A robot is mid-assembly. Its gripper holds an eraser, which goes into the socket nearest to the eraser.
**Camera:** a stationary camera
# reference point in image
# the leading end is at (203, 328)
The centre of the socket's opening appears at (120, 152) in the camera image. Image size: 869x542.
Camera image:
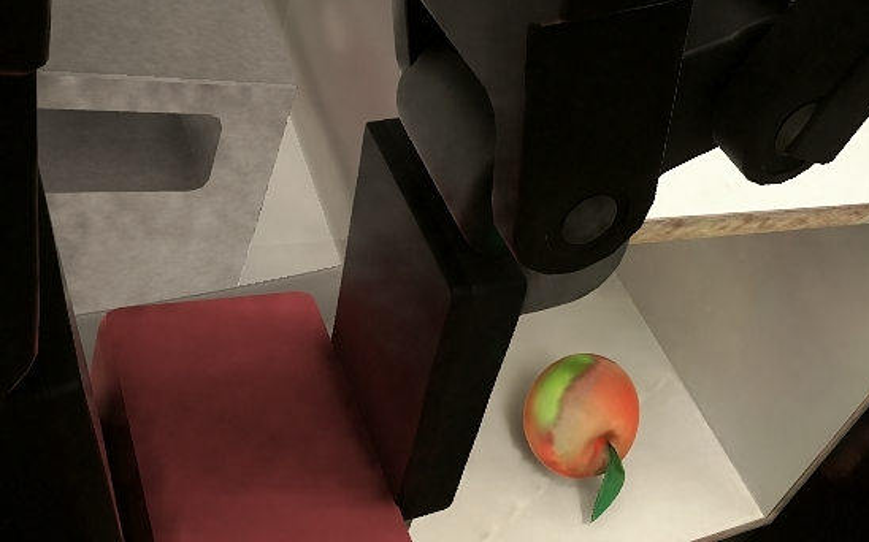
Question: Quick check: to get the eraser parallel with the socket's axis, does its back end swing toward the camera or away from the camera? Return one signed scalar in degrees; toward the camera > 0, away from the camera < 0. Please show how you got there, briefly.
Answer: If it were straight, the eraser would be seen about 52° from end-on
It's seen about 51° from end-on
Its back end leans 52 - 51 = 1° toward the camera, so its leading end points away from the camera
=> -1
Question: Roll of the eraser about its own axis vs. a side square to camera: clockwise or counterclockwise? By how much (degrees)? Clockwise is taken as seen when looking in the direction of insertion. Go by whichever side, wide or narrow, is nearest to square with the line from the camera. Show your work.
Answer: Across its leading end, its midline runs from (91, 341) to (301, 318)
Square to the camera, that would run from (94, 363) to (303, 297)
So it's rolled about 20° clockwise
=> clockwise, 20 deg
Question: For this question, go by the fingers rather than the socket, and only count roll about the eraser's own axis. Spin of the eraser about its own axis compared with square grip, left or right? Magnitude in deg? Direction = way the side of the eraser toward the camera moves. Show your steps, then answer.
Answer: Across its leading end, its midline runs from (91, 341) to (301, 318)
Square in the fingers, that would run from (91, 354) to (303, 305)
So it's rolled about 11° right
=> right, 11 deg
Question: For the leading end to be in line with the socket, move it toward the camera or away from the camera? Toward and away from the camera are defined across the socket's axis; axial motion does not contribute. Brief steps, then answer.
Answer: Leading end at (203, 328), socket at (120, 152)
Gap along the axis ≈ 36.6 mm
Pushed straight in, it lands at (147, 118)
Its miss has a component of 29.2 px toward the camera
Scale that way ≈ 5.73 px/mm
Offset = 29.2 / 5.73 = 5.1 mm
=> away
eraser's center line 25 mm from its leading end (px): (263, 530)
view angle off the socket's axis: 41 deg
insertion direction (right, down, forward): [-0.47, -0.66, 0.60]
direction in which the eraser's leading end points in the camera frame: [-0.48, -0.64, 0.59]
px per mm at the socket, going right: 8.4
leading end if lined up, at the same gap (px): (170, 367)
